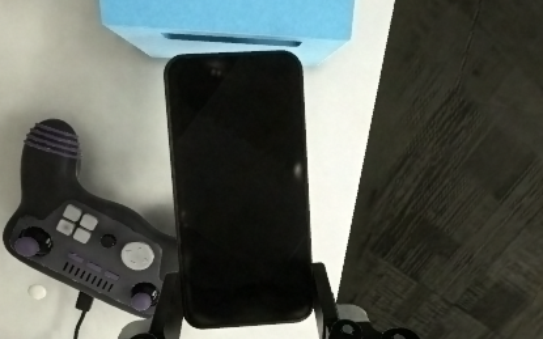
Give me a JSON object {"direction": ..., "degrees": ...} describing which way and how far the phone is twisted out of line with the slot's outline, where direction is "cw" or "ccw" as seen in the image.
{"direction": "ccw", "degrees": 2}

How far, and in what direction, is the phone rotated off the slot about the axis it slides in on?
2 degrees counterclockwise

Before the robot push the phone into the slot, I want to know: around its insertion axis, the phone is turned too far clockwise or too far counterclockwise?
Too far counterclockwise

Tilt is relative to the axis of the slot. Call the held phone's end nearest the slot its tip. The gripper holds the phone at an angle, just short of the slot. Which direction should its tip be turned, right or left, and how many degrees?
Right, 4 degrees

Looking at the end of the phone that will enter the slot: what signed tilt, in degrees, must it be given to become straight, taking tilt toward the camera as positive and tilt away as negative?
14°

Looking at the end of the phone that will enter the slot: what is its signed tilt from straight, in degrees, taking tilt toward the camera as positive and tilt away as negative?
-14°

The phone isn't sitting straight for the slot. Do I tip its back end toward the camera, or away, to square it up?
Away

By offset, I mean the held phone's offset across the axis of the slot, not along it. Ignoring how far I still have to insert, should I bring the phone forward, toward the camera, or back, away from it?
I should bring it back.
